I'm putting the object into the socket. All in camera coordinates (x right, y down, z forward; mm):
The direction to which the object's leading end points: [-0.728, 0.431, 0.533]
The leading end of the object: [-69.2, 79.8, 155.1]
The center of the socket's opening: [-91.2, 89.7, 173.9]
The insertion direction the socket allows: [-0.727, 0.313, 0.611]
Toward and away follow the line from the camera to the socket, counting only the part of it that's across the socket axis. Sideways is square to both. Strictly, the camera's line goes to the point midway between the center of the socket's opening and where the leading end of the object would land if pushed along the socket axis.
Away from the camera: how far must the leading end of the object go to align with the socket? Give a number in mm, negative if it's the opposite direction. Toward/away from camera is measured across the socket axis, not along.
0.3
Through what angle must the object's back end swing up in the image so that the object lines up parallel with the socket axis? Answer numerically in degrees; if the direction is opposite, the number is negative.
-8.1
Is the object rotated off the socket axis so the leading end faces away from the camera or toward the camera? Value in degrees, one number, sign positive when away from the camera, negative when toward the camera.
-0.7
